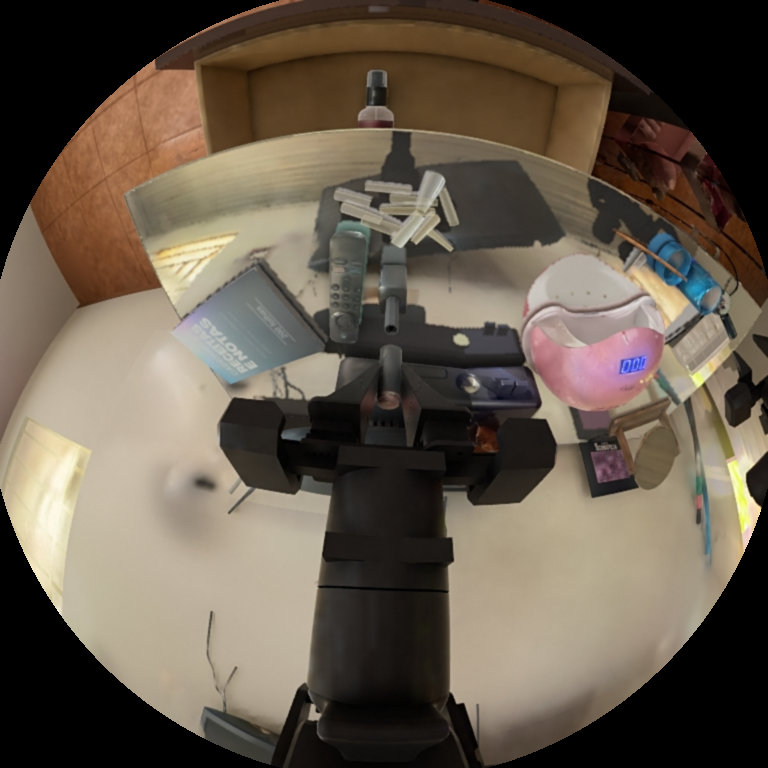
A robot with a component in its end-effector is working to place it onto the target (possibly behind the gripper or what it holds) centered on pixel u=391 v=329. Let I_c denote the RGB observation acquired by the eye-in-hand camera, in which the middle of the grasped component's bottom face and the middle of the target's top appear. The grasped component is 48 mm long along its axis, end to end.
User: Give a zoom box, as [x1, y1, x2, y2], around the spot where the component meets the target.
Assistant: [340, 300, 450, 410]
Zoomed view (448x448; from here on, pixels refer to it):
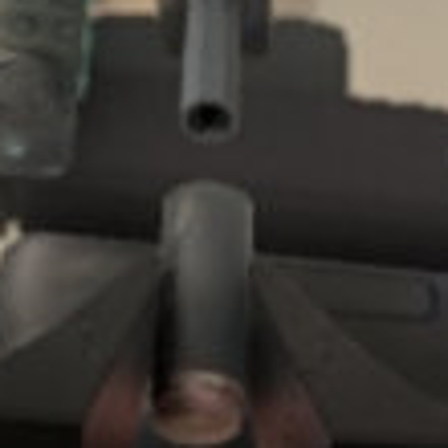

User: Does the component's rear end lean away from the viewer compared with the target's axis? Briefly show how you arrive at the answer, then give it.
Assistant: Leading end at [208, 207]
30 mm back along its center line: [200, 342]
If it were straight, that would be at [202, 331]
The difference has a component of 12.0 px away from the viewer
At about 3.32 px/mm, that's 12.0 / 3.32 = 3.6 mm
Its rear end leans asin(3.6 / 30) = 7° that way, so its leading end points toward the viewer
Answer: yes
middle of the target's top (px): [209, 120]
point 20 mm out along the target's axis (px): [206, 189]
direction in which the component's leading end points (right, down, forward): [0.06, -0.87, 0.49]
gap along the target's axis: 23.1 mm
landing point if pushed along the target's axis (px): [211, 126]
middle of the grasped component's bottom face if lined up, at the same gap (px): [205, 201]
